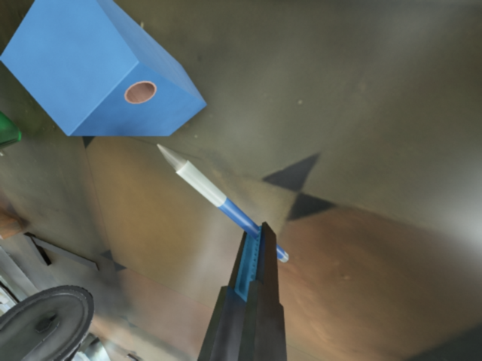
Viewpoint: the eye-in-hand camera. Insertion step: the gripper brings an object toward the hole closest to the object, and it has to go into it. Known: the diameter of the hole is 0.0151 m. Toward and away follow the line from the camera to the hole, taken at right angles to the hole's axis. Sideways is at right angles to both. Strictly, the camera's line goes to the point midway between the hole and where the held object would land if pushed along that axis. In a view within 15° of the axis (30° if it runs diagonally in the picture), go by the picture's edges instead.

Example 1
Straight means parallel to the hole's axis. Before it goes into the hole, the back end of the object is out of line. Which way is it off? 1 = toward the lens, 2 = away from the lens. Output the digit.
2
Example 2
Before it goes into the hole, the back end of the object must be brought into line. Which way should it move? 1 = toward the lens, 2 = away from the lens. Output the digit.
1
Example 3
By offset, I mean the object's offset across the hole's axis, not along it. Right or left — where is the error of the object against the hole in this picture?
Left
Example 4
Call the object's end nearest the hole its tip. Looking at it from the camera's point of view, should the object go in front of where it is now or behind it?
behind
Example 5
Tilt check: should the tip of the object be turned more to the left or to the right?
right
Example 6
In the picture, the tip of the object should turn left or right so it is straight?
right
